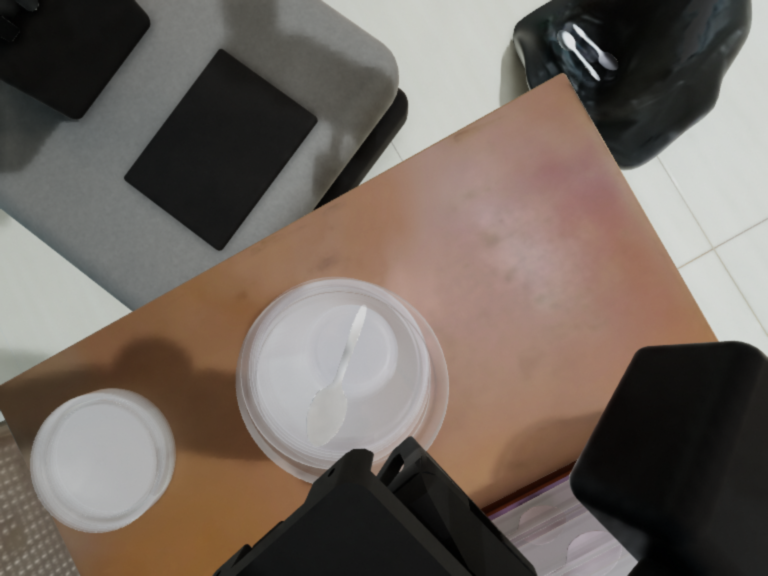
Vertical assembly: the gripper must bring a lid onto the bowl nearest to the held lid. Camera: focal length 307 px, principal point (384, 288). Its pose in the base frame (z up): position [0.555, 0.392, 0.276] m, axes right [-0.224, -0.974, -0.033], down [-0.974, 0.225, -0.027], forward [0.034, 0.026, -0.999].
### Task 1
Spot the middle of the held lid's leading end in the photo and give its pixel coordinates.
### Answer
(342, 382)

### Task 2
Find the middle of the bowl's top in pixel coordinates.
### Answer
(333, 373)

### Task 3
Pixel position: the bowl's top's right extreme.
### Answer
(430, 373)

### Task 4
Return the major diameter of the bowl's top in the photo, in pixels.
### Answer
194

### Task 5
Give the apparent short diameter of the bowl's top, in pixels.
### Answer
188

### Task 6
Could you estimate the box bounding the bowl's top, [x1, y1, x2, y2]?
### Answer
[239, 277, 430, 470]

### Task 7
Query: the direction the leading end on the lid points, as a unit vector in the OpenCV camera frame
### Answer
[0.06, -0.08, 0.99]

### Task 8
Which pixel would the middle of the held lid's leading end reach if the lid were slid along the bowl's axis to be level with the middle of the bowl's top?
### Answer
(344, 377)

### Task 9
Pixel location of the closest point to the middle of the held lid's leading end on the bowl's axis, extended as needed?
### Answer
(330, 377)

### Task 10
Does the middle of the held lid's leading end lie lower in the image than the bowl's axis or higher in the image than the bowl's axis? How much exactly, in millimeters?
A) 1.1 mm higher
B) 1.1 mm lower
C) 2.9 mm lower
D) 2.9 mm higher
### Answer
C

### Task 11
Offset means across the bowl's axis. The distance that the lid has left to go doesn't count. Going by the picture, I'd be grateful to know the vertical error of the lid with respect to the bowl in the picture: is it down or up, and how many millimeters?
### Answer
Down, 2.9 mm

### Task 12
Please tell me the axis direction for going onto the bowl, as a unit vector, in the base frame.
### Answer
[0.00, 0.00, -1.00]

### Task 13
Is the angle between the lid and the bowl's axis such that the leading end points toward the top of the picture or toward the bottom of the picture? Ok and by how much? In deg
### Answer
6° up

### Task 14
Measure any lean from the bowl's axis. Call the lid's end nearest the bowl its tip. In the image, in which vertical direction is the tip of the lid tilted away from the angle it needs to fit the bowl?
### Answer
Up

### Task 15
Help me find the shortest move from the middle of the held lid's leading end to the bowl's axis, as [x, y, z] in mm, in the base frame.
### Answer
[4.3, 5.9, 0.0]

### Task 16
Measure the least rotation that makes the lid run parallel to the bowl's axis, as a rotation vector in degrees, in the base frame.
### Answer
[3, 6, 0]

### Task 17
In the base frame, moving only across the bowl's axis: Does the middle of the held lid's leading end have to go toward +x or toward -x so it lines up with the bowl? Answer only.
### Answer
+x

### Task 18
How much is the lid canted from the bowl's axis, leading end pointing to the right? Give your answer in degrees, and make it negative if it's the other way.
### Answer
2

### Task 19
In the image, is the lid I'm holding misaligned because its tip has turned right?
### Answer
Yes
